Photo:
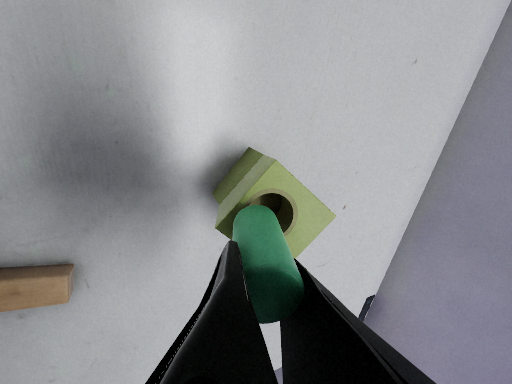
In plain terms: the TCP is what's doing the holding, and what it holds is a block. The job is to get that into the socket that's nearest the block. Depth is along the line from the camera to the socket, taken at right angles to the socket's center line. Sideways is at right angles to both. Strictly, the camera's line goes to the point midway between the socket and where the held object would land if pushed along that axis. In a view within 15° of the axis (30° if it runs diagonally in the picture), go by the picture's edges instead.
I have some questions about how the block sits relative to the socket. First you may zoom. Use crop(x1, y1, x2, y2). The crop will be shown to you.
crop(180, 140, 360, 320)
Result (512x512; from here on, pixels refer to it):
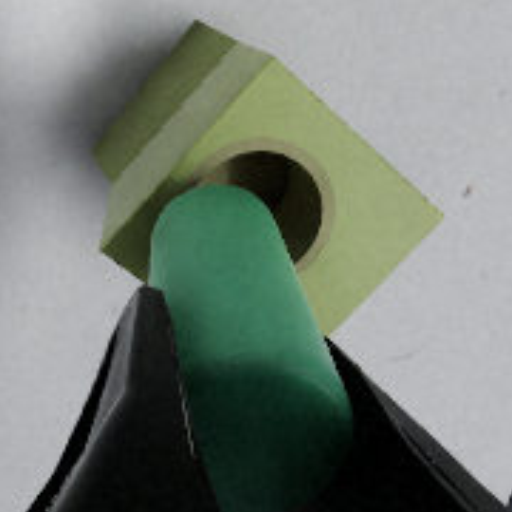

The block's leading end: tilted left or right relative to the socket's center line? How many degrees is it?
Right, 3°

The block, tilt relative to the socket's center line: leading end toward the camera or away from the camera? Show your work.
Leading end at [214, 240]
50 mm back along its center line: [240, 387]
If it were straight, that would be at [249, 365]
The difference has a component of 18.5 px away from the camera
At about 5.46 px/mm, that's 18.5 / 5.46 = 3.4 mm
Its back end leans asin(3.4 / 50) = 4° that way, so its leading end points toward the camera
Answer: Toward

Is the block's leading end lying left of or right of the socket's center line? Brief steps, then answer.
Leading end at [214, 240], socket at [256, 216]
Gap along the axis ≈ 1.8 mm
Pushed straight in, it lands at [213, 237]
Its miss has a component of 47.8 px left
Scale that way ≈ 4.1 px/mm
Offset = 47.8 / 4.1 = 11.7 mm
Answer: Left

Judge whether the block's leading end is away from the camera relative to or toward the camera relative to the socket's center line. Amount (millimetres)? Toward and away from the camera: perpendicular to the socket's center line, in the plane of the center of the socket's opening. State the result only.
Away, 0.8 mm
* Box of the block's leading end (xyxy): [151, 182, 276, 294]
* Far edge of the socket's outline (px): [278, 274]
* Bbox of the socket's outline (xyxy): [189, 151, 322, 278]
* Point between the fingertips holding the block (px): [256, 314]
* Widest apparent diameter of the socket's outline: 136 px
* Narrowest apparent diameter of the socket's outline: 124 px
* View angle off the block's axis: 28°
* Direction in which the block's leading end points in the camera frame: [-0.08, -0.32, 0.94]
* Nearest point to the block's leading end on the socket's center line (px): [258, 219]
